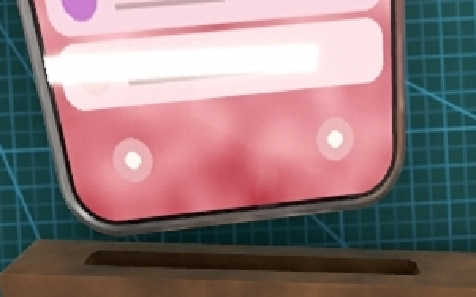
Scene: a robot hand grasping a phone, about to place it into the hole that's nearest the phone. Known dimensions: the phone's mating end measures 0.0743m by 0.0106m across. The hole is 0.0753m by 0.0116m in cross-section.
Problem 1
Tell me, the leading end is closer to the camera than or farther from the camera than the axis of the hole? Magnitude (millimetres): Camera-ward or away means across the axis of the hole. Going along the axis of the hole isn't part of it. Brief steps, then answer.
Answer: Leading end at (240, 220), hole at (253, 262)
Gap along the axis ≈ 8.6 mm
Pushed straight in, it lands at (241, 258)
Its miss has a component of 3.5 px farther from the camera
Scale that way ≈ 1.32 px/mm
Offset = 3.5 / 1.32 = 2.7 mm
=> farther, 2.7 mm
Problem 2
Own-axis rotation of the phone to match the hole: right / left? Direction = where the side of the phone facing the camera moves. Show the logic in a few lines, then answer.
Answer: Across its leading end, its midline runs from (100, 236) to (375, 205)
Matched to the hole, that would run from (104, 231) to (379, 208)
So it's rolled about 10° right
=> left
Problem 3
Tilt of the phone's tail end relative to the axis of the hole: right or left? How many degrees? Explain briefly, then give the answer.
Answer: Leading end at (240, 220)
30 mm back along its center line: (223, 65)
If it were straight, that would be at (238, 65)
The difference has a component of 15.7 px left
At about 4.97 px/mm, that's 15.7 / 4.97 = 3.2 mm
Its tail end leans asin(3.2 / 30) = 6° that way, so its leading end points right
=> left, 6 degrees
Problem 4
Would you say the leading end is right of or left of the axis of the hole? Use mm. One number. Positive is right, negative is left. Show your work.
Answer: Leading end at (240, 220), hole at (253, 262)
Gap along the axis ≈ 8.6 mm
Pushed straight in, it lands at (241, 258)
Its miss has a component of 12.2 px left
Scale that way ≈ 4.36 px/mm
Offset = 12.2 / 4.36 = 2.8 mm
=> -2.8
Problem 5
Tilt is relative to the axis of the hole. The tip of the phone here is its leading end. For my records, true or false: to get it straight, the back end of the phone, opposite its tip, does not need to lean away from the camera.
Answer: True
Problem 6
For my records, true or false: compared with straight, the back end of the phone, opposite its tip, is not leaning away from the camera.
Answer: False
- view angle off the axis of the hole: 73 degrees
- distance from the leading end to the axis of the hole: 3.8 mm
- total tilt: 8 degrees
